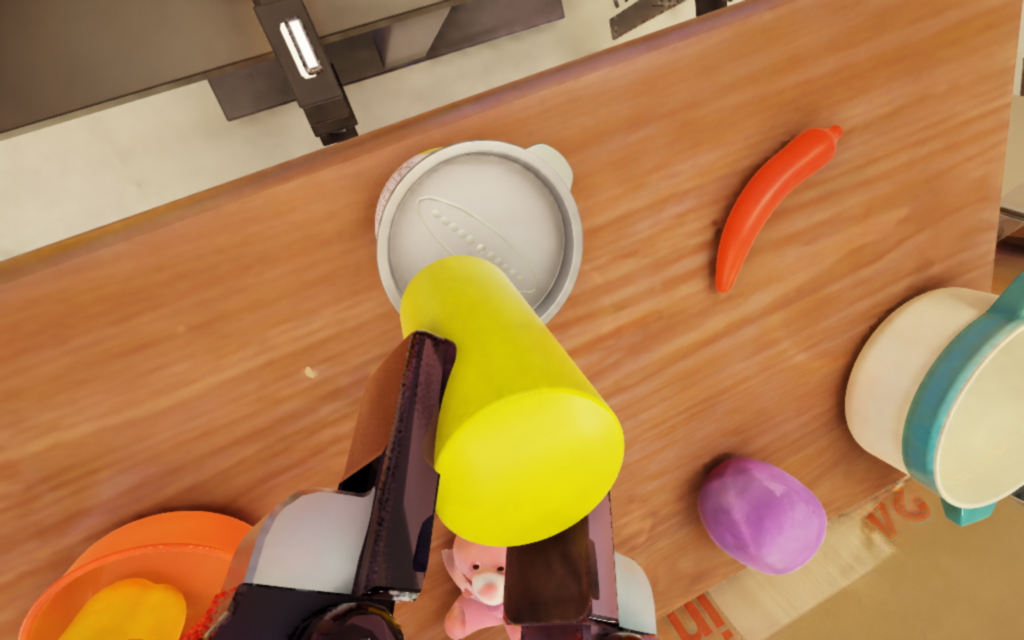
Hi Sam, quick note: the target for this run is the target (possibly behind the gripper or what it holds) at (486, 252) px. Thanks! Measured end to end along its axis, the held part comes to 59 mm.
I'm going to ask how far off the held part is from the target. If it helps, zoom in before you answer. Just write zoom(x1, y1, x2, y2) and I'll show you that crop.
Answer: zoom(210, 100, 680, 570)
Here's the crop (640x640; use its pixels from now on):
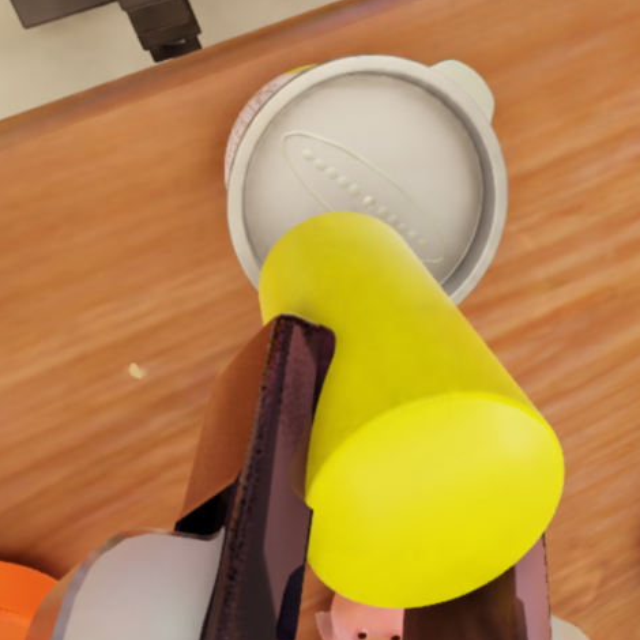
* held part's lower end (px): (339, 286)
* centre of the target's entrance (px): (376, 208)
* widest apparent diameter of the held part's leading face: 159 px
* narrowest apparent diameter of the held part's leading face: 142 px
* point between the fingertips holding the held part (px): (382, 388)
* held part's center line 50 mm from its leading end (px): (413, 457)
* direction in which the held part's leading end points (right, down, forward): [-0.27, -0.43, 0.86]
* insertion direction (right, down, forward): [-0.29, -0.31, 0.90]
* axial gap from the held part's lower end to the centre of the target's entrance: 28.1 mm
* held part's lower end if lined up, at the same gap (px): (412, 235)
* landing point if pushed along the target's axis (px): (316, 250)
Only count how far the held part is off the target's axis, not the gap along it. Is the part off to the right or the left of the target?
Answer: It's off to the left.
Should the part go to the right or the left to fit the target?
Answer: It should go to the right.
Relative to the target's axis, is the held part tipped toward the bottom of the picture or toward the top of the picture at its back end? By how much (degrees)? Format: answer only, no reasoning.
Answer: down, 6.8 deg
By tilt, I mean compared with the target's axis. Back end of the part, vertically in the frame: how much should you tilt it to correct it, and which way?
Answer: 6.8°, up
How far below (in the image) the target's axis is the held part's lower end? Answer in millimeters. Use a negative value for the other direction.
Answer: 8.8
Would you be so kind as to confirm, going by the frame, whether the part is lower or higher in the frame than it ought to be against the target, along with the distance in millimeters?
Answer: Lower, 8.8 mm
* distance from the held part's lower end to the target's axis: 16.8 mm
